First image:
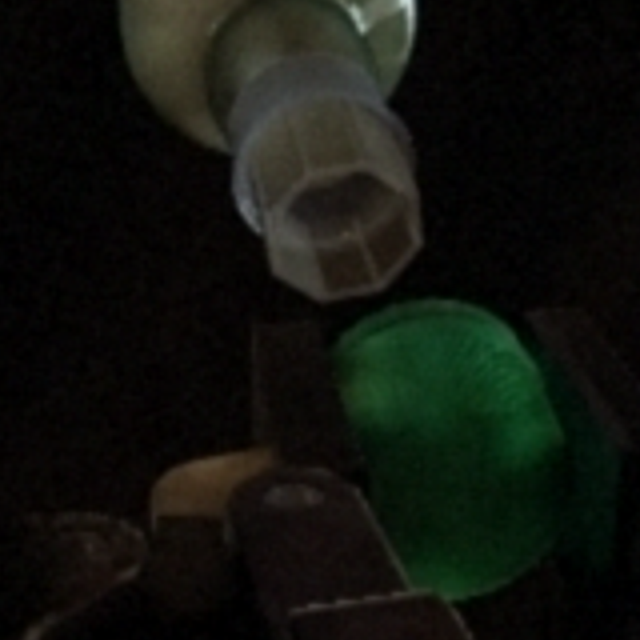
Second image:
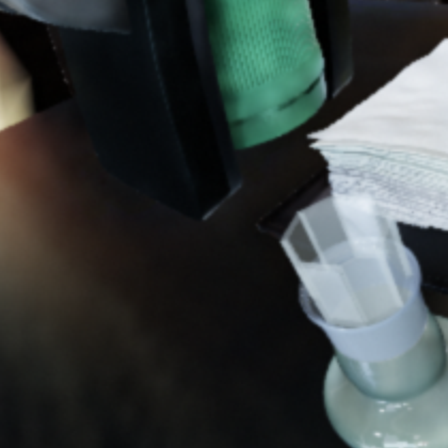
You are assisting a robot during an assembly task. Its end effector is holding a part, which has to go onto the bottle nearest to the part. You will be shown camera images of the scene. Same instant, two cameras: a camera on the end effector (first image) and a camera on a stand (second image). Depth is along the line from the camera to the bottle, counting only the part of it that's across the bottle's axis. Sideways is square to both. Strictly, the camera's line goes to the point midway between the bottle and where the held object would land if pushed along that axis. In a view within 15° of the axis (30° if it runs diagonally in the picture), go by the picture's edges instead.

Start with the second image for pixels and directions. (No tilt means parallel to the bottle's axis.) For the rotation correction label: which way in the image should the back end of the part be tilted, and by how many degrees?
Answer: Left, 3°

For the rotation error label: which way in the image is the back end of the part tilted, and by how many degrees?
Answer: Right, 3°

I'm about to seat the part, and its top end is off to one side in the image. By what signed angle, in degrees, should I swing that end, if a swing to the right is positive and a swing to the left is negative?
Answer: -3°

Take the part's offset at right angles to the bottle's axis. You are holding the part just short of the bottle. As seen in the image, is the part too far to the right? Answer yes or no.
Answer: No

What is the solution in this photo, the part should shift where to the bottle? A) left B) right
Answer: B
